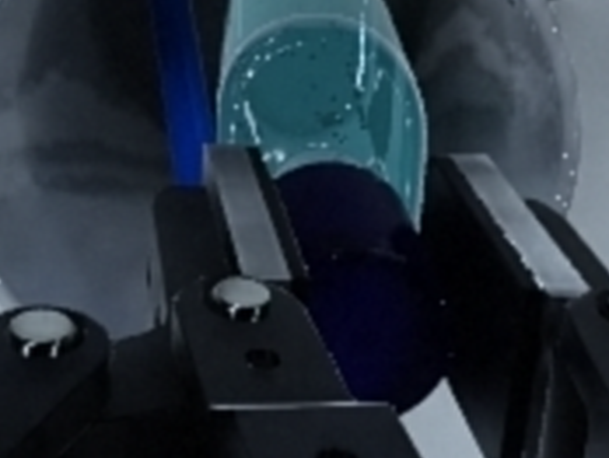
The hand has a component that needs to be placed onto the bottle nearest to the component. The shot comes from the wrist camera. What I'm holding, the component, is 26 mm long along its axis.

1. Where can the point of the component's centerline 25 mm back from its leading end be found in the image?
(352, 337)

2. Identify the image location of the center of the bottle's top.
(322, 198)

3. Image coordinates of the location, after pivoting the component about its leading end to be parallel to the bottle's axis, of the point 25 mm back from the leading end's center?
(335, 332)

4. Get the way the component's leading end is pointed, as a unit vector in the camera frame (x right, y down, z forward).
[0.06, -0.34, 0.94]

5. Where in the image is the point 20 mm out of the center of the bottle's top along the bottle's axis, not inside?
(328, 260)

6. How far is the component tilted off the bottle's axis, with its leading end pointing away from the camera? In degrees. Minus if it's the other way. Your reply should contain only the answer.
-2

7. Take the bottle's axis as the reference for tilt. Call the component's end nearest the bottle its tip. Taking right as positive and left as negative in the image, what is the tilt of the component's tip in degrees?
-4°

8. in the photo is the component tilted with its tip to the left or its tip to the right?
left

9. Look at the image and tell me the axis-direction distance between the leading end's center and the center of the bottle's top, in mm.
19 mm

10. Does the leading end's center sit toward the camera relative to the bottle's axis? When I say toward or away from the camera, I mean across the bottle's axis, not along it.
yes

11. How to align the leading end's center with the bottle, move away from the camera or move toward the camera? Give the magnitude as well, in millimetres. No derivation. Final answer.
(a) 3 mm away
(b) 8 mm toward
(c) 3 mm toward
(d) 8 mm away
a

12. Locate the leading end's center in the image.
(325, 237)

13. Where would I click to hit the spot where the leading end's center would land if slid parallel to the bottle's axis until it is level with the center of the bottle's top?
(319, 180)
